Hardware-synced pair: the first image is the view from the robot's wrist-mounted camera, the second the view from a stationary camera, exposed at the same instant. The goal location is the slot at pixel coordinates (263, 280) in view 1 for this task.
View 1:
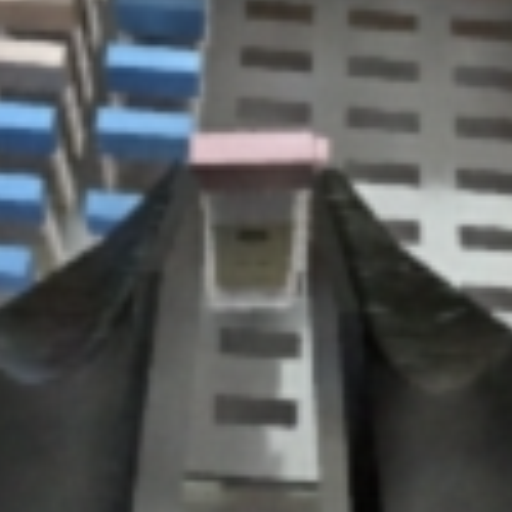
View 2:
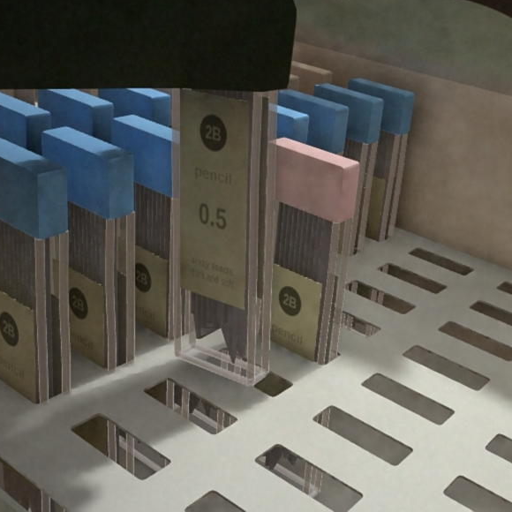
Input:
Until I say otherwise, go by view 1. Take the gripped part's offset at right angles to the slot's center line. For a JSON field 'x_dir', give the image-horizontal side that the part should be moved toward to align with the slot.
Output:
right
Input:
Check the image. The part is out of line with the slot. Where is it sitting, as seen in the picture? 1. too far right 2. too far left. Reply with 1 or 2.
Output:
2
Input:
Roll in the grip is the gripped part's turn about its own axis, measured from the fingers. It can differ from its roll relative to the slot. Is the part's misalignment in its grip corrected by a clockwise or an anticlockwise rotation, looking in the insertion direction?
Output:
Clockwise
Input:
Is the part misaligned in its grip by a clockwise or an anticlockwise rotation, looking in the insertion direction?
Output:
Anticlockwise
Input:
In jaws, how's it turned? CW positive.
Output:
-3°
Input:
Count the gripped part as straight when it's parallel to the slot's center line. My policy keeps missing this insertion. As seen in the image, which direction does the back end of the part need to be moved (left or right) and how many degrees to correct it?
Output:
Right, 4 degrees
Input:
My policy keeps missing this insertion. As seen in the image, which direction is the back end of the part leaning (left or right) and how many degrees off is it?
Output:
Left, 4 degrees
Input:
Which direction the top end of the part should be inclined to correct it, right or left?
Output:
It should be inclined to the right.
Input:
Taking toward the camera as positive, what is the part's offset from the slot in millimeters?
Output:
5.0 mm
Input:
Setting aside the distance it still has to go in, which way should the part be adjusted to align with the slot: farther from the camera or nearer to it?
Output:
Farther
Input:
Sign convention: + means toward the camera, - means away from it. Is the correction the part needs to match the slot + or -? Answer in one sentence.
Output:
The correction is -.
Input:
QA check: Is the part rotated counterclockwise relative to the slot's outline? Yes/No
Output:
Yes
